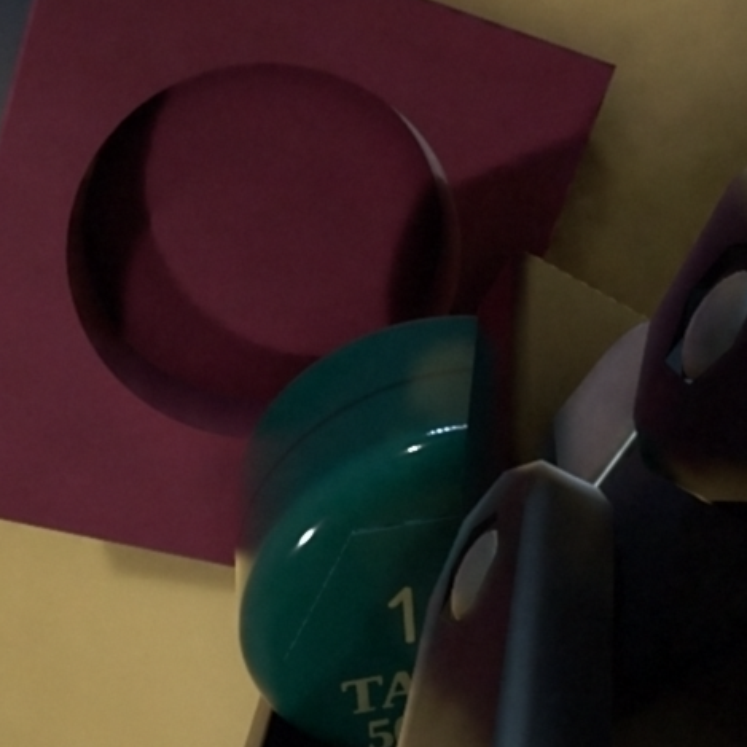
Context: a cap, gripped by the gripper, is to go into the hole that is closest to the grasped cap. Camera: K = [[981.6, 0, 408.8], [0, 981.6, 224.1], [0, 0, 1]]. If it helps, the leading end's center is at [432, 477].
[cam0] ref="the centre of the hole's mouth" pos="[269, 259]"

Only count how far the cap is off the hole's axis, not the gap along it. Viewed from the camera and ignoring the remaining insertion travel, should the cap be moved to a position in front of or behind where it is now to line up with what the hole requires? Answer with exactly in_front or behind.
in_front
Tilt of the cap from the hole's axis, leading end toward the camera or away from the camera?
Toward
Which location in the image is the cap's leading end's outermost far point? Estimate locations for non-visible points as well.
[462, 606]
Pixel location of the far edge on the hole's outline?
[317, 431]
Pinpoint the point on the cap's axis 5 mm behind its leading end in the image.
[443, 512]
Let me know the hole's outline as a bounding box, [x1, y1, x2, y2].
[66, 62, 460, 439]
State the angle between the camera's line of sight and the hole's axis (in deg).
16
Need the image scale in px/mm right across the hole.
9.3
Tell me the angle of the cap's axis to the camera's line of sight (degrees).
44
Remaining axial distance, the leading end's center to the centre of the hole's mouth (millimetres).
14.8 mm
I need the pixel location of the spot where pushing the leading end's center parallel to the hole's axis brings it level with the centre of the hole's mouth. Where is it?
[408, 414]
